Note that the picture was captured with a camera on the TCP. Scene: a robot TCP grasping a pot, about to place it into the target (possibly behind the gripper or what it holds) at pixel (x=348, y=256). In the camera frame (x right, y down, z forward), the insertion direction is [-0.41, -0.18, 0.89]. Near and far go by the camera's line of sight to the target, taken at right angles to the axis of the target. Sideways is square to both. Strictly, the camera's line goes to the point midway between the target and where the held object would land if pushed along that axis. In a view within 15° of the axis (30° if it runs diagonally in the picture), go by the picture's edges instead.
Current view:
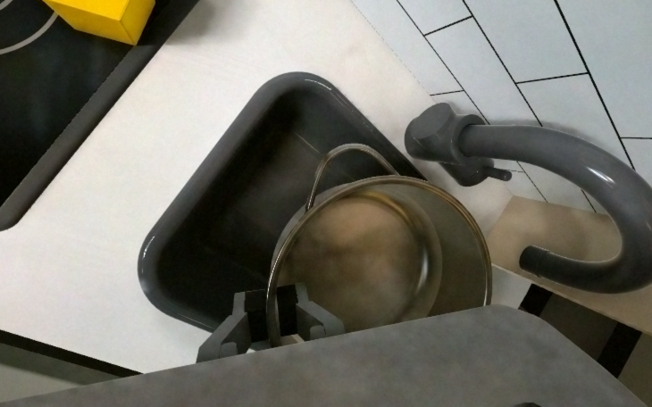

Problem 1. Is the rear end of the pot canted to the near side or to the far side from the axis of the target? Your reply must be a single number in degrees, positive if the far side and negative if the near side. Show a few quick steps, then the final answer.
If it were straight, the pot would be seen about 37° from end-on
It's seen about 26° from end-on
Its rear end leans 37 - 26 = 11° to the near side, so its leading end points to the far side
=> -11
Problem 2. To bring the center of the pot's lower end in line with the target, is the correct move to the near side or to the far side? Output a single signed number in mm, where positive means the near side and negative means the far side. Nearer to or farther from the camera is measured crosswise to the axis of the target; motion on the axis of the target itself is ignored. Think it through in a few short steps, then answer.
Leading end at (355, 266), target at (348, 256)
Gap along the axis ≈ 28.2 mm
Pushed straight in, it lands at (337, 251)
Its miss has a component of 12.3 px to the near side
Scale that way ≈ 1.11 px/mm
Offset = 12.3 / 1.11 = 11.1 mm
=> -11.1
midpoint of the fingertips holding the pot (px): (271, 297)
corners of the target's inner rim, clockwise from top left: (300, 61), (480, 238), (382, 393), (130, 286)
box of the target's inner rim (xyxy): [130, 61, 480, 393]
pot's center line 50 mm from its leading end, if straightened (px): (402, 304)
